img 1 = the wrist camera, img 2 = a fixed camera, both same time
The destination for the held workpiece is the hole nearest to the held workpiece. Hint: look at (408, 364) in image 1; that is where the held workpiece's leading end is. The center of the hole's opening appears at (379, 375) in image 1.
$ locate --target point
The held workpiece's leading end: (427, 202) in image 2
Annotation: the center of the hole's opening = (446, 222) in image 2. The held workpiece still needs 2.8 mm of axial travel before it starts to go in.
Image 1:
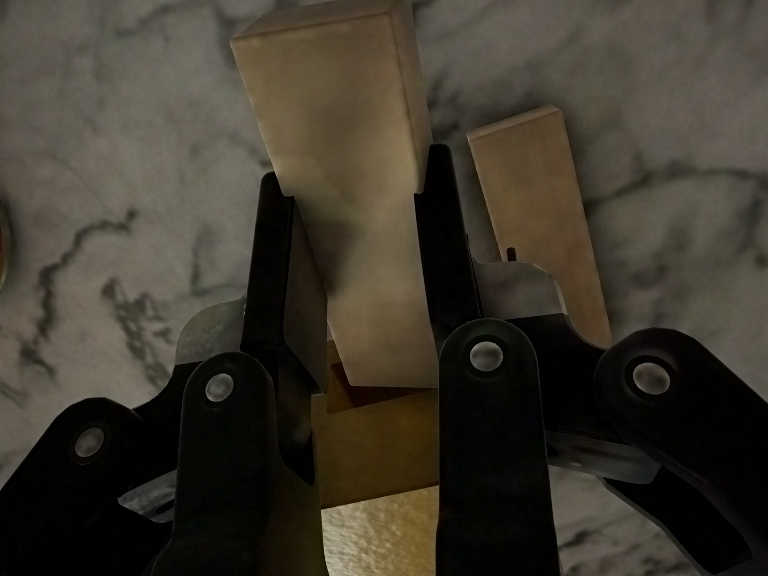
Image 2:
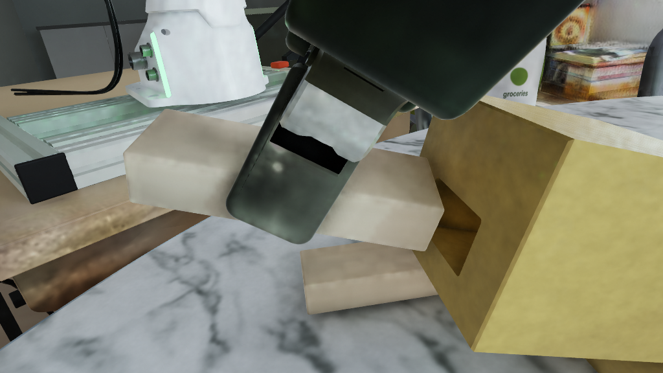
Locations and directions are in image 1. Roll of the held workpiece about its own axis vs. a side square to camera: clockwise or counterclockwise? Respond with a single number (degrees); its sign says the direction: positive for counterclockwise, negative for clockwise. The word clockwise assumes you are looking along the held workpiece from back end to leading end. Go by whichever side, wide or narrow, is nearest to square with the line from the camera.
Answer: -20
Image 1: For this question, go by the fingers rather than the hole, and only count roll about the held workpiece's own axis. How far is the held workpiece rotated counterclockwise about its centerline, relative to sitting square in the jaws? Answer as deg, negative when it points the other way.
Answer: -11
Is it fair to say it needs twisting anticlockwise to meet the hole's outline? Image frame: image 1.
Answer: Yes
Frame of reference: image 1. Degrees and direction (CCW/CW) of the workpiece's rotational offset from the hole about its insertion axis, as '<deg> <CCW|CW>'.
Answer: 13 CW
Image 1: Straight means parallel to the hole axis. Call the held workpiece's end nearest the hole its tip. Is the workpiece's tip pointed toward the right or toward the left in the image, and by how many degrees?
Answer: Toward the left, 8°
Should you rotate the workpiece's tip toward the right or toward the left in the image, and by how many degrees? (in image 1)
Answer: Toward the right, 8°
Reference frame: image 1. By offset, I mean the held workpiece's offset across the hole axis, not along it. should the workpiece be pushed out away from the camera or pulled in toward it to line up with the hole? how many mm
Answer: pushed out away from the camera, 4 mm
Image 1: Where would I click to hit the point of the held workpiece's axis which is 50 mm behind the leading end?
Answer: (358, 166)
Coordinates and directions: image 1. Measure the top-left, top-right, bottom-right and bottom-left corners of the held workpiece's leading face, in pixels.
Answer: (364, 341), (466, 341), (459, 390), (349, 387)
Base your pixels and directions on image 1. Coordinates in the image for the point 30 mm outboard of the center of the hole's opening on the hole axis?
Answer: (330, 282)
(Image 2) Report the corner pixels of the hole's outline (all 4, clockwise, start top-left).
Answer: (436, 175), (482, 219), (458, 277), (420, 224)
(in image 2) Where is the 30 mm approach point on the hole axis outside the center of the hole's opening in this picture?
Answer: (335, 207)
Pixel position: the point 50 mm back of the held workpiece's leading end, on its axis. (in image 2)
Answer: (245, 169)
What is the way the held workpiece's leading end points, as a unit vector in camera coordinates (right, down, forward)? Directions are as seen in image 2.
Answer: [0.98, 0.18, 0.08]
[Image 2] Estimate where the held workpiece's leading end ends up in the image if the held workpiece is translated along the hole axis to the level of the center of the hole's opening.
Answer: (436, 203)
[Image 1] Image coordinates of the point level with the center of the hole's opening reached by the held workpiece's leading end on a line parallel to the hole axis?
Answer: (412, 372)
